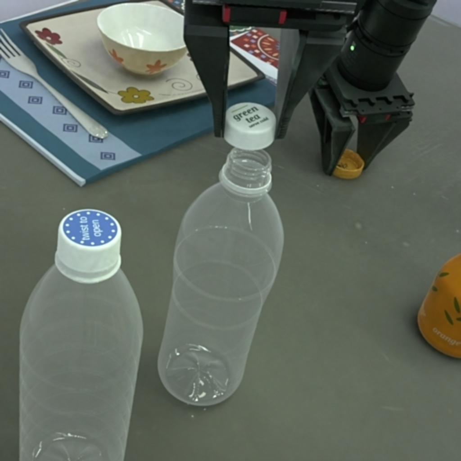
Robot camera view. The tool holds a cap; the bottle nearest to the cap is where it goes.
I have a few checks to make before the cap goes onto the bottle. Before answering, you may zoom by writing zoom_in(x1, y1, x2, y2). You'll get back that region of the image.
zoom_in(200, 100, 300, 200)
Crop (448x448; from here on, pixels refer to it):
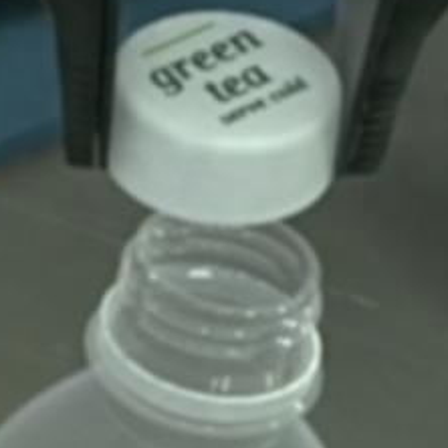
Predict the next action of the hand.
Tilt the cap's top 5 degrees right and 4 degrees to the far side, pivoting on its lower end. Shift the cap 0.4 cm right and 0.4 cm to the near side. Then slide it straight on.
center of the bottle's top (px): (228, 256)
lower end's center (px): (217, 153)
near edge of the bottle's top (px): (216, 310)
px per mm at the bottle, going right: 7.6
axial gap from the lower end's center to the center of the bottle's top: 1.2 cm
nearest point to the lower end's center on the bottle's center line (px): (246, 179)
